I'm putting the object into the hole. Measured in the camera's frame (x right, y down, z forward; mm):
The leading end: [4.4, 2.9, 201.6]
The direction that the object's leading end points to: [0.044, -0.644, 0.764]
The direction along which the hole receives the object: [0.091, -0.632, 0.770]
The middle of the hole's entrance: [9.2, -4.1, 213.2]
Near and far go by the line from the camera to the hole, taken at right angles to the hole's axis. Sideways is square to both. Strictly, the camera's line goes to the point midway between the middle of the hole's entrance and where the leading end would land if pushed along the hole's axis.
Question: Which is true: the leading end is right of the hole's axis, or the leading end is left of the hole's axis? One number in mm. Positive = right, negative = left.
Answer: -3.7
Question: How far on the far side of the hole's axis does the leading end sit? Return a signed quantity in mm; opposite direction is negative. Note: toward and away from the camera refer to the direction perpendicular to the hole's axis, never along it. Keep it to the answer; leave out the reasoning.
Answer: -1.8
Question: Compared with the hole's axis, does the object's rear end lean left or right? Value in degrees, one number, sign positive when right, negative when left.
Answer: +2.7
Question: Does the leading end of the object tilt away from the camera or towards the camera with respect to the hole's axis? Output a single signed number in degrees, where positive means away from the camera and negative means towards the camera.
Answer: -0.6
